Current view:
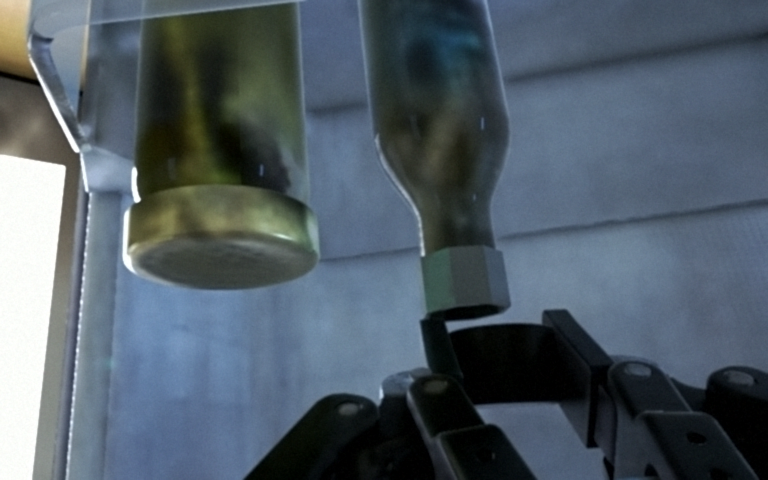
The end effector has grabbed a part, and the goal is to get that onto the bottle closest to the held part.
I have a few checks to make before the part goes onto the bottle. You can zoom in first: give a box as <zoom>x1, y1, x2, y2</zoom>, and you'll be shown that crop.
<zoom>340, 190, 630, 480</zoom>
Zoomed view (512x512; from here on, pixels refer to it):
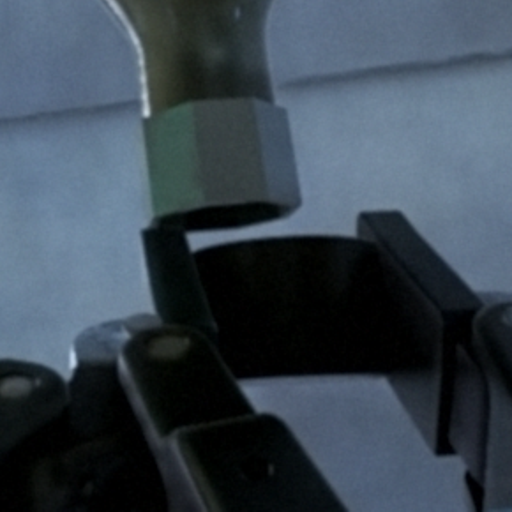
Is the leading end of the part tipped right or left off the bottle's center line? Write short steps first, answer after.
Leading end at (279, 251)
20 mm back along its center line: (292, 382)
If it were straight, that would be at (300, 381)
The difference has a component of 8.1 px left
At about 6.64 px/mm, that's 8.1 / 6.64 = 1.2 mm
Its tail end leans asin(1.2 / 20) = 3° that way, so its leading end points right
=> Right
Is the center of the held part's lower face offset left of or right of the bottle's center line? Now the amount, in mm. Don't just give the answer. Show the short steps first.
Leading end at (279, 251), bottle at (222, 218)
Gap along the axis ≈ 6.5 mm
Pushed straight on, it lands at (272, 211)
Its miss has a component of 50.2 px right
Scale that way ≈ 6.25 px/mm
Offset = 50.2 / 6.25 = 8.0 mm
=> Right, 8.0 mm
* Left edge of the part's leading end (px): (181, 258)
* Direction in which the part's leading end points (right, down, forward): [-0.04, -0.95, 0.32]
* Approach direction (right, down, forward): [-0.10, -0.94, 0.32]
